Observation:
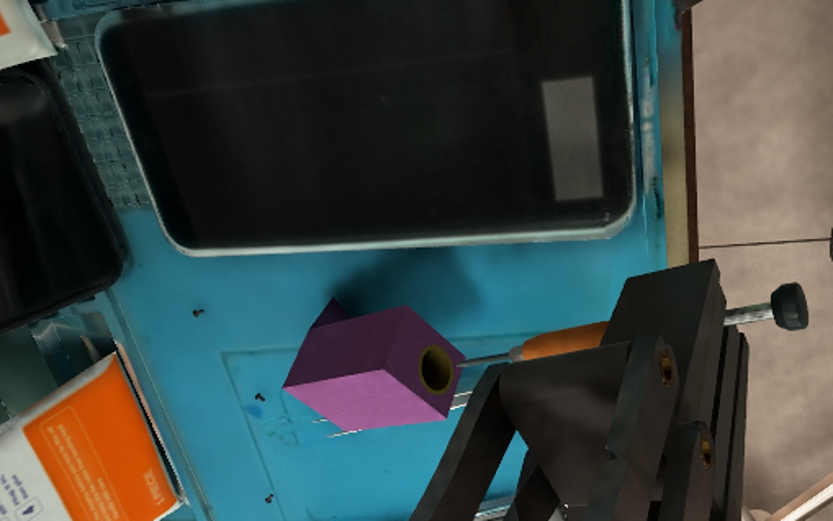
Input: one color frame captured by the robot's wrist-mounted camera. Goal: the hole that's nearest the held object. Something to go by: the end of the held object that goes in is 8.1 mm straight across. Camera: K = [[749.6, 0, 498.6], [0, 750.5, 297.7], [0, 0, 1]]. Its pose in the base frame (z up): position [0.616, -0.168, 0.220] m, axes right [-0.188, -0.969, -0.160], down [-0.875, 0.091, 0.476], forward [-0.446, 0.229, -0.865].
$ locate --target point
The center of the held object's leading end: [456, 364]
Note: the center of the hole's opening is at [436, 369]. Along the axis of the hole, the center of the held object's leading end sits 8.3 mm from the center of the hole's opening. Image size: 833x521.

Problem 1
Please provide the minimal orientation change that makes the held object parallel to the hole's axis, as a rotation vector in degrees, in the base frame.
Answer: [-4, 0, 3]
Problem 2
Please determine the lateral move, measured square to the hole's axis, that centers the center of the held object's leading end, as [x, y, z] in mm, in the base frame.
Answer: [-0.4, -0.1, 0.2]
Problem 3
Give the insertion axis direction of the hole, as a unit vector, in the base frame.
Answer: [-0.28, 0.91, -0.30]
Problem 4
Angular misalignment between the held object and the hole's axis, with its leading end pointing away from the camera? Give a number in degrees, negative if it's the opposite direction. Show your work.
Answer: If it were straight, the held object would be seen about 49° from end-on
It's seen about 54° from end-on
Its tail end leans 54 - 49 = 5° farther from the camera, so its leading end points closer to the camera
Answer: -5
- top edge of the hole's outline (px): [432, 348]
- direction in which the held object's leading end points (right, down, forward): [-0.83, 0.19, 0.53]
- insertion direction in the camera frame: [-0.78, 0.18, 0.60]
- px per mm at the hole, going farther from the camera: 2.2
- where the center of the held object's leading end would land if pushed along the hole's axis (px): [435, 368]
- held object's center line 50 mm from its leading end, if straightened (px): [600, 339]
